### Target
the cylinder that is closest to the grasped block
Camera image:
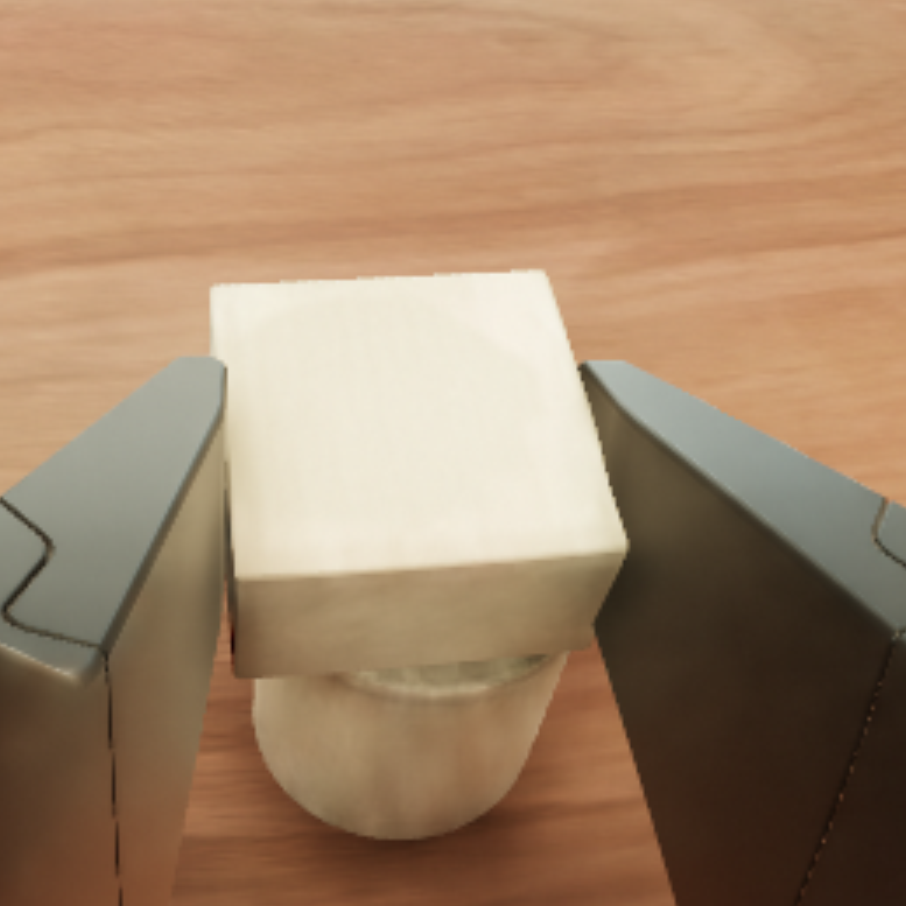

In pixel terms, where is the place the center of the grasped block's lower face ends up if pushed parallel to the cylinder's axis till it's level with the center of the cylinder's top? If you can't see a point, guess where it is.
(388, 535)

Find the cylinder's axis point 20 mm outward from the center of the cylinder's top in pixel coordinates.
(463, 387)

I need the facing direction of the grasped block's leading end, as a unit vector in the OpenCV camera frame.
[0.00, 0.72, 0.70]

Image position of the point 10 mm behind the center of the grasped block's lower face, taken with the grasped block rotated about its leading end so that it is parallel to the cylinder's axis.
(404, 444)

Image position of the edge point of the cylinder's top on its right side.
(596, 575)

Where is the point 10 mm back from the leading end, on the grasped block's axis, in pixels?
(403, 447)

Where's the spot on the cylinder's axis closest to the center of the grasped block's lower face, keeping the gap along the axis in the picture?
(433, 531)

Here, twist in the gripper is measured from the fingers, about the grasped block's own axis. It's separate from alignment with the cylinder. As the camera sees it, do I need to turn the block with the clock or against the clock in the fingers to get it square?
with

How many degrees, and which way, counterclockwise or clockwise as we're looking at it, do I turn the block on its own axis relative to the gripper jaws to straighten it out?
5 degrees clockwise

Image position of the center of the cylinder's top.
(430, 546)

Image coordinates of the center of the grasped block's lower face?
(391, 520)

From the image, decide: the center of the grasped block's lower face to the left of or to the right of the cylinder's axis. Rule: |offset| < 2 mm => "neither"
Left

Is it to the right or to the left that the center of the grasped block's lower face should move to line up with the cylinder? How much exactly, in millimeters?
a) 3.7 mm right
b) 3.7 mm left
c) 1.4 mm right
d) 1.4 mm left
a

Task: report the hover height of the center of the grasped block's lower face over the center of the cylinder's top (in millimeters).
2.1 mm
